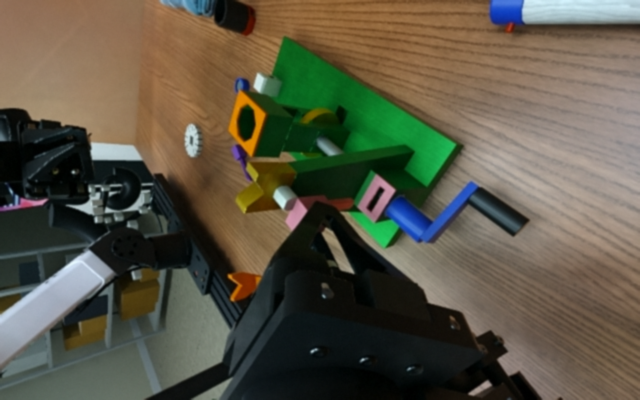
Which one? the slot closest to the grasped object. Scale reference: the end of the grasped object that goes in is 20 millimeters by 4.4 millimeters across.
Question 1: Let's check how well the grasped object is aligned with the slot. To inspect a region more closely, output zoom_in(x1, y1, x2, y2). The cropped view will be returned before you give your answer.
zoom_in(250, 130, 390, 270)
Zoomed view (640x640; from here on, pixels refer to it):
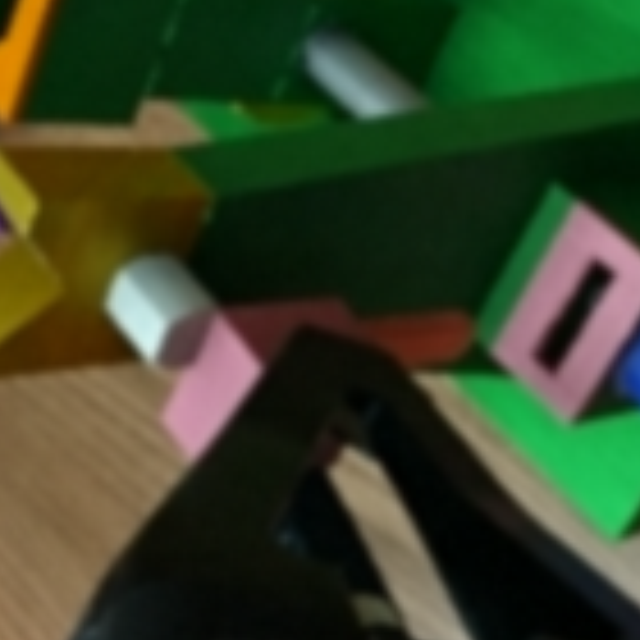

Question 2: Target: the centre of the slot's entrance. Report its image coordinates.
(572, 315)

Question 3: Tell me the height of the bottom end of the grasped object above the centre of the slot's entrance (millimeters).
30.0 mm

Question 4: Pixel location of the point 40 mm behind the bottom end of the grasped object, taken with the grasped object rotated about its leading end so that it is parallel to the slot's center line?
(247, 397)

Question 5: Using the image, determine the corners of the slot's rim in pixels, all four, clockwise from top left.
(591, 254), (615, 274), (554, 375), (531, 354)

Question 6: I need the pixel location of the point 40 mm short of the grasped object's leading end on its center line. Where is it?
(243, 396)

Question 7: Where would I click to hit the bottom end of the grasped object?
(446, 367)

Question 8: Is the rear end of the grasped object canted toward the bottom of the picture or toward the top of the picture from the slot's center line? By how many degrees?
0°

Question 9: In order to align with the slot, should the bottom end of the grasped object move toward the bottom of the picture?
No

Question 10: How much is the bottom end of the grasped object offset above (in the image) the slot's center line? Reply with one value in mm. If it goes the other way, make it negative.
-5.4

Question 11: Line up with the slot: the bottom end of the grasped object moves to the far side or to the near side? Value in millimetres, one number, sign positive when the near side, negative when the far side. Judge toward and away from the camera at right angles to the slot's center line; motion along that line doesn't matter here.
2.5

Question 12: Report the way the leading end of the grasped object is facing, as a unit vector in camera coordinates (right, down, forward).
[0.73, -0.07, 0.68]

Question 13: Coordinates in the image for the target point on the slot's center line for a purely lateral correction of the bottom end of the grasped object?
(454, 330)

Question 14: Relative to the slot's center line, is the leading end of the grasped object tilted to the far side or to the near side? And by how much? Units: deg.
Near side, 1°

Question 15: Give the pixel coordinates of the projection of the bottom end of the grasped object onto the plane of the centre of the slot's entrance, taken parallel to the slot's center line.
(564, 349)
